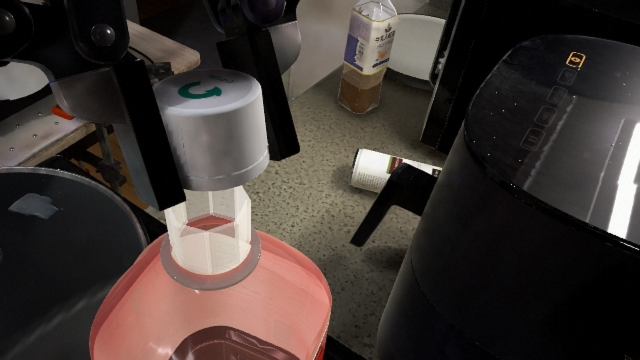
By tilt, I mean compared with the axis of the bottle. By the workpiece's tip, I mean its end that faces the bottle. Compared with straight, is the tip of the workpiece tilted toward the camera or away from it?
The tip is tilted 11° toward the camera.
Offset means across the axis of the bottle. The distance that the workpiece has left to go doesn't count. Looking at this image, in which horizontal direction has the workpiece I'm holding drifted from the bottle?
To the right.
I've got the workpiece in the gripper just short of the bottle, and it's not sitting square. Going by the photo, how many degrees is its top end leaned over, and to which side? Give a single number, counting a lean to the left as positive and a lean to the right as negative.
5°
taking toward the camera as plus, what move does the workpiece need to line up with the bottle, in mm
+2.9 mm
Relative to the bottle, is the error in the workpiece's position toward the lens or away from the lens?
Away from the lens
